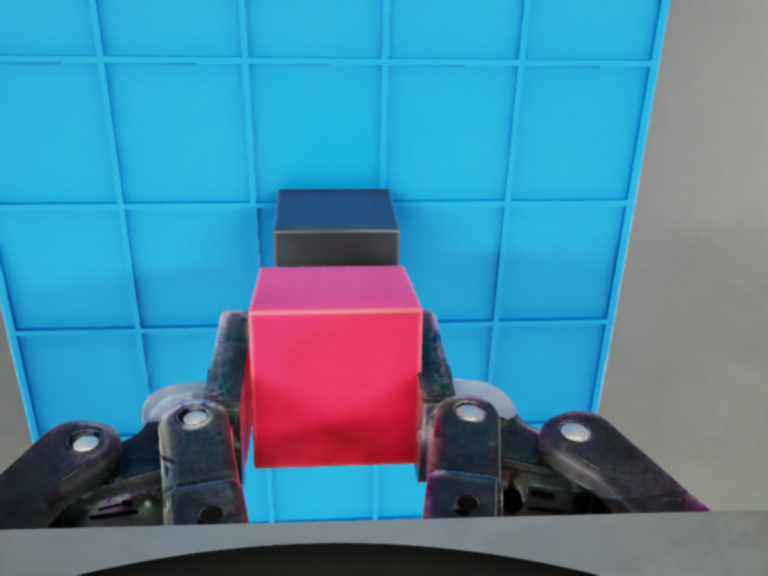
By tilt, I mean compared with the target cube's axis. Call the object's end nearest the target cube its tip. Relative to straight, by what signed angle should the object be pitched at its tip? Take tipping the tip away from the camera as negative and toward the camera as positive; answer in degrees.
+10.3°
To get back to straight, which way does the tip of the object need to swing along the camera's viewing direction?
Toward the camera
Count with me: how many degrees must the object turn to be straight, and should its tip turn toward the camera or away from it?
10.3 degrees, toward the camera.
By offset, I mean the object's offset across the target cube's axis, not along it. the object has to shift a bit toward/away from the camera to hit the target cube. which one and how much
away, 1.9 mm
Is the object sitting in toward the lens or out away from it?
in
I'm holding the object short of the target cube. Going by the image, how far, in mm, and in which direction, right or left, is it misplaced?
1.7 mm, left
